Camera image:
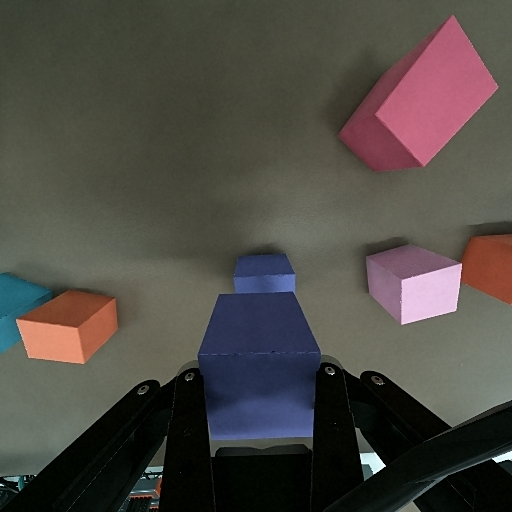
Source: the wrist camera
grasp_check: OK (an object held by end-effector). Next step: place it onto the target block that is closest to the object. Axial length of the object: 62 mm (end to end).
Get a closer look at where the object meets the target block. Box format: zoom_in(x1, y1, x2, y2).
zoom_in(140, 190, 380, 430)
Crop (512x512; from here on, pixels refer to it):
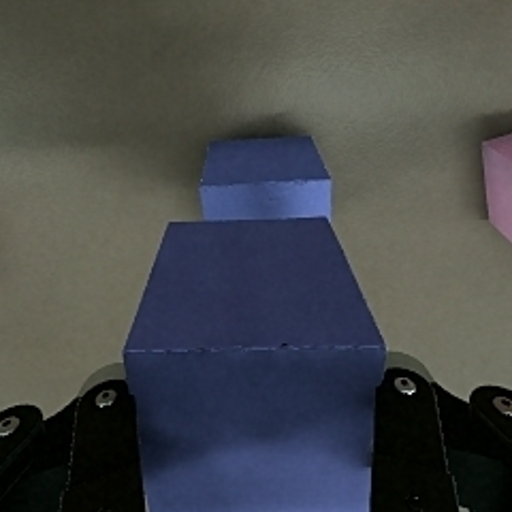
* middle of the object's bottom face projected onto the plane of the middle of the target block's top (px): (248, 232)
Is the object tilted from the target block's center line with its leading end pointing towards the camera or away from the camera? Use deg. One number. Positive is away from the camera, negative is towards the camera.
7
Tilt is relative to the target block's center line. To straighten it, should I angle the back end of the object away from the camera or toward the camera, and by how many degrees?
Away from the camera, 7 degrees
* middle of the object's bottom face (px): (250, 284)
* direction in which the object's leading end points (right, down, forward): [-0.02, -0.26, 0.97]
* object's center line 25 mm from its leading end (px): (252, 332)
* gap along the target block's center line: 34.2 mm
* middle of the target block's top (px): (268, 238)
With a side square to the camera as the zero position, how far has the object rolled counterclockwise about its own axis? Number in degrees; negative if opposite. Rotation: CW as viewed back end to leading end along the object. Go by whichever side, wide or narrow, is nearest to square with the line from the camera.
1
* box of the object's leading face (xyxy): [167, 213, 327, 349]
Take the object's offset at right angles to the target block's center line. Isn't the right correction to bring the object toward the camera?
No
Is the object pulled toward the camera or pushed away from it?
pulled
